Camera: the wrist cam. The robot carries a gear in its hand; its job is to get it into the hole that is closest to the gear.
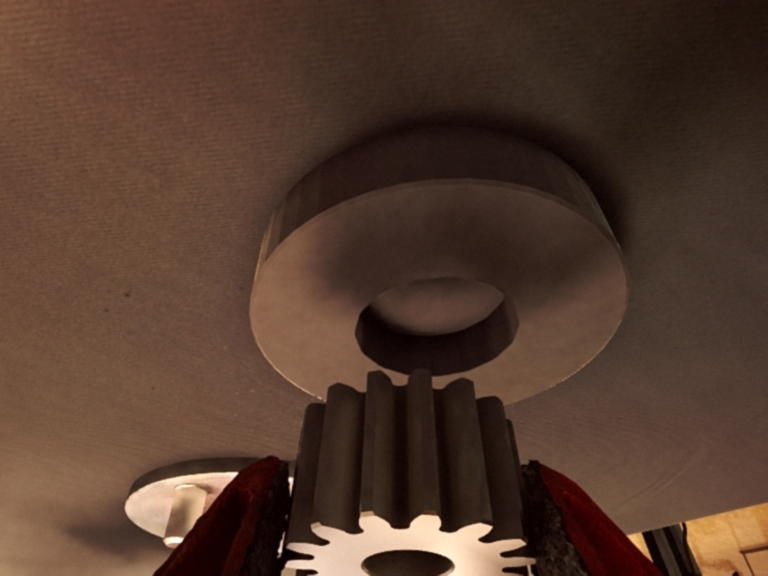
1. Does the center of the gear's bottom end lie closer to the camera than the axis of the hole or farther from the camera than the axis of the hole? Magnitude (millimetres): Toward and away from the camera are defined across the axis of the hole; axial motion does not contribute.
closer, 12.8 mm

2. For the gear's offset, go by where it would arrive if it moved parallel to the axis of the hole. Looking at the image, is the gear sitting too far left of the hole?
Yes

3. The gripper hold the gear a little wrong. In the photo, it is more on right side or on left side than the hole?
Left side

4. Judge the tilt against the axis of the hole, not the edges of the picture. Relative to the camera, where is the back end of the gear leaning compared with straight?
Toward the camera

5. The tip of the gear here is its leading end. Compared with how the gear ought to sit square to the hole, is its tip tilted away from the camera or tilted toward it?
Away from the camera

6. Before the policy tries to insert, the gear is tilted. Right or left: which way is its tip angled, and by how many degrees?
Right, 2 degrees
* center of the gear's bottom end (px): [405, 431]
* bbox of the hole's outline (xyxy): [355, 277, 518, 376]
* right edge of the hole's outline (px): [519, 326]
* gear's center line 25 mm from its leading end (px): [407, 565]
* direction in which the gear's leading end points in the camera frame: [0.02, -0.68, 0.74]
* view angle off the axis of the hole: 53°
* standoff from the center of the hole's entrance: 33.8 mm
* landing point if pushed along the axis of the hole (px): [399, 305]
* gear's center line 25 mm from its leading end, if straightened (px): [413, 569]
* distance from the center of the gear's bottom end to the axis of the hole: 15.6 mm
